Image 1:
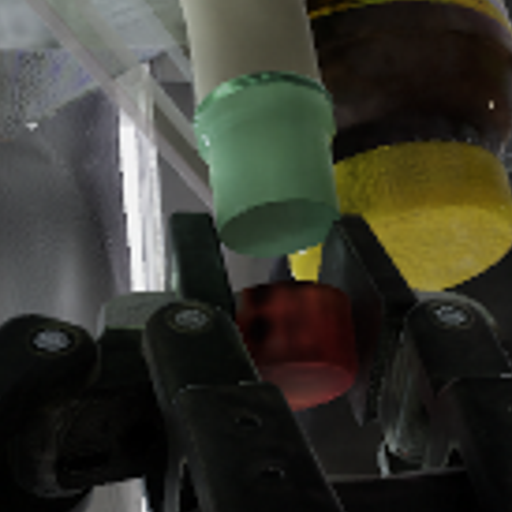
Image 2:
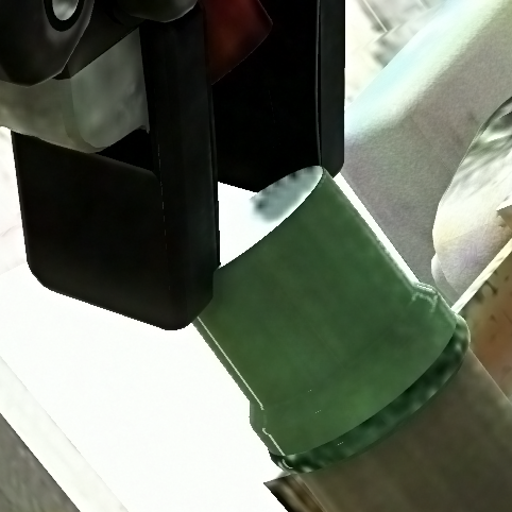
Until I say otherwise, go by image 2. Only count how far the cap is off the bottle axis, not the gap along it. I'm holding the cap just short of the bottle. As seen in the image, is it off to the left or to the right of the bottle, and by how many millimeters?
To the right, 3.8 mm

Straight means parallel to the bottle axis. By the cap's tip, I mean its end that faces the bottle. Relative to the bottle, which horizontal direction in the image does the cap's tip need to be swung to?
Right

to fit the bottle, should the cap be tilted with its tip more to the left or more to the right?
right

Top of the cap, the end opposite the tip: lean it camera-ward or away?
Away
